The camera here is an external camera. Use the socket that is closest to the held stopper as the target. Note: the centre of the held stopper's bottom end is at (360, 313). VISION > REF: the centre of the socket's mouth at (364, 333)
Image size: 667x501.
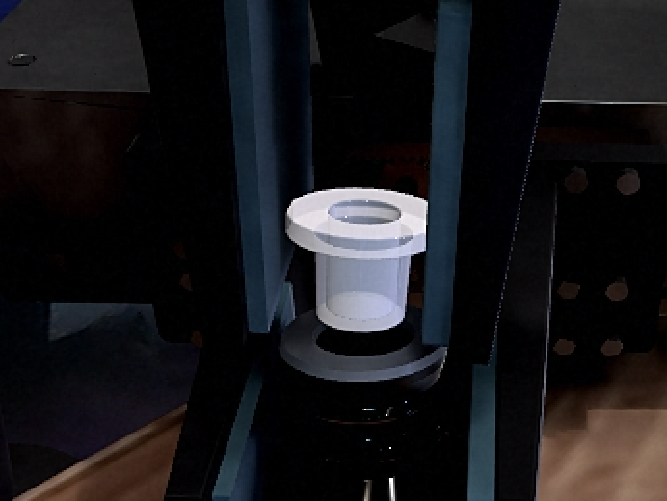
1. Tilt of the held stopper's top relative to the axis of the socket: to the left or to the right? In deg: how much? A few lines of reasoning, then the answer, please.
Leading end at (360, 313)
10 mm back along its center line: (363, 231)
If it were straight, that would be at (358, 232)
The difference has a component of 5.4 px to the right
At about 9.1 px/mm, that's 5.4 / 9.1 = 0.6 mm
Its top leans asin(0.6 / 10) = 3° that way, so its leading end points to the left
=> right, 3°
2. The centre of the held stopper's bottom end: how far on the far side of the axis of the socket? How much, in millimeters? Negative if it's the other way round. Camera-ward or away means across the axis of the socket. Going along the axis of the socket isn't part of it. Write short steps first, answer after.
Leading end at (360, 313), socket at (364, 333)
Gap along the axis ≈ 1.7 mm
Pushed straight in, it lands at (361, 326)
Its miss has a component of 6.7 px further from the camera
Scale that way ≈ 3.83 px/mm
Offset = 6.7 / 3.83 = 1.7 mm
=> 1.7
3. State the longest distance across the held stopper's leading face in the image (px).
89 px
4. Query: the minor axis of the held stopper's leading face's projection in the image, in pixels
37 px
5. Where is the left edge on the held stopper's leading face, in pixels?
(315, 312)
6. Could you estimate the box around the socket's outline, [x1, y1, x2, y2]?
[315, 313, 412, 355]
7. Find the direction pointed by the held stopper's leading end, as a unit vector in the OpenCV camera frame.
[-0.08, 0.93, 0.36]
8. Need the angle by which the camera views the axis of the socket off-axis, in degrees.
64°
